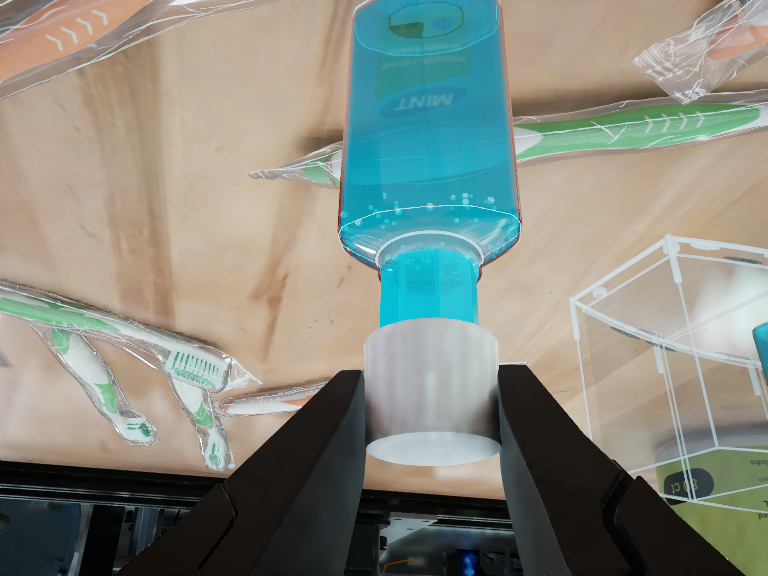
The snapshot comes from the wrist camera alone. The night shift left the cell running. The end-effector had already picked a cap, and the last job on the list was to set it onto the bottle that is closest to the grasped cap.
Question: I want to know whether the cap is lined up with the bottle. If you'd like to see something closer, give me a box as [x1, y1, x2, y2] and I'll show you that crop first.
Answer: [310, 230, 570, 490]
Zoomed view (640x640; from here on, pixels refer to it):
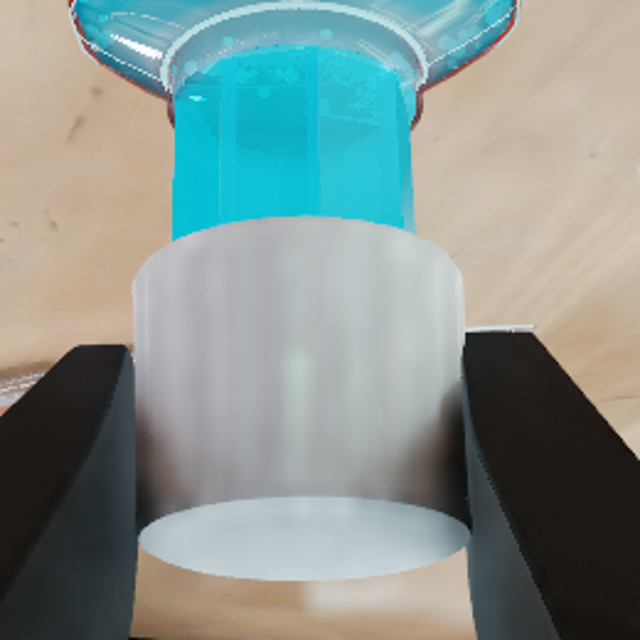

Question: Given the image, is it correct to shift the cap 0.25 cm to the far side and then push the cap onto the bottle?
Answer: Yes. It's already straight, so go ahead.
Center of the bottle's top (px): x=294, y=268
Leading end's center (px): x=296, y=284
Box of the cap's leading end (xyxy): [133, 214, 462, 343]
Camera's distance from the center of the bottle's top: 11.4 cm
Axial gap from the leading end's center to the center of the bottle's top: 0.24 cm
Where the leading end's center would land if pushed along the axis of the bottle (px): x=295, y=254
